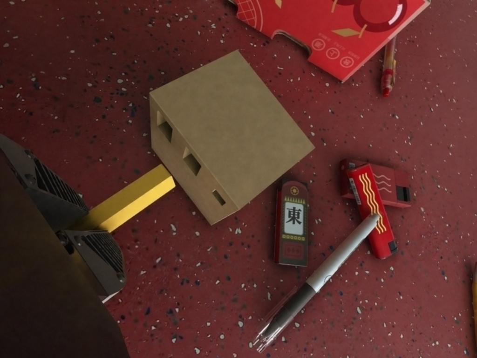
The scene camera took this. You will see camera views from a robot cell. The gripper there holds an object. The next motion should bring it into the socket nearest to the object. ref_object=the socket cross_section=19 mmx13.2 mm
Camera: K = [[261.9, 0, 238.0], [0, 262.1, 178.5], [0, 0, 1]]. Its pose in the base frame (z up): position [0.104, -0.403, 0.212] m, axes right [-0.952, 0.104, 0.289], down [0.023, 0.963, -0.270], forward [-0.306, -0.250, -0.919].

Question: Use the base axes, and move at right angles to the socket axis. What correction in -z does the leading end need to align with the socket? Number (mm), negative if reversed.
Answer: 1.7
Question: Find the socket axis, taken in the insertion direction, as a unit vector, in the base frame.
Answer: [-0.83, -0.55, 0.00]
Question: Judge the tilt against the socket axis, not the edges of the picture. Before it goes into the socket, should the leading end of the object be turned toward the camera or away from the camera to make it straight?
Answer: away
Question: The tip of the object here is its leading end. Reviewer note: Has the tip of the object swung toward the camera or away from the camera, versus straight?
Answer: The tip has swung 5° toward the camera.
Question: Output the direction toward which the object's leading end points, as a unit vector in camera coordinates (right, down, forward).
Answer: [0.76, -0.58, 0.31]
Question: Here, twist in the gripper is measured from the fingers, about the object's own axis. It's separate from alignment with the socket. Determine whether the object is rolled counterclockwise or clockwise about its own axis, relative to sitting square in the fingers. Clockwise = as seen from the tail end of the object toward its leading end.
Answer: counterclockwise
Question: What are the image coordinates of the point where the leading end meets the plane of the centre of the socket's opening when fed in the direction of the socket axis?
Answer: (191, 160)
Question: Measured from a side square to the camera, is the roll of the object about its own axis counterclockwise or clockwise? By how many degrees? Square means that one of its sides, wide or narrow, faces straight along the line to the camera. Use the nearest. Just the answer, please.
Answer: 25 degrees counterclockwise
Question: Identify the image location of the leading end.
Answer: (168, 175)
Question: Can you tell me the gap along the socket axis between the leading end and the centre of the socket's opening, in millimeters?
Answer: 14.4
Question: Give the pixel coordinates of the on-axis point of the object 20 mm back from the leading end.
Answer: (135, 198)
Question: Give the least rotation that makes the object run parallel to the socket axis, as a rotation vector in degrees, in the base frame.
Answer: [3, -4, 0]
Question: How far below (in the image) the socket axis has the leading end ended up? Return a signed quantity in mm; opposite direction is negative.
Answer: -0.7
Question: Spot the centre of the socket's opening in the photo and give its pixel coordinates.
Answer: (191, 162)
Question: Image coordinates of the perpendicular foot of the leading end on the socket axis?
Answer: (169, 176)
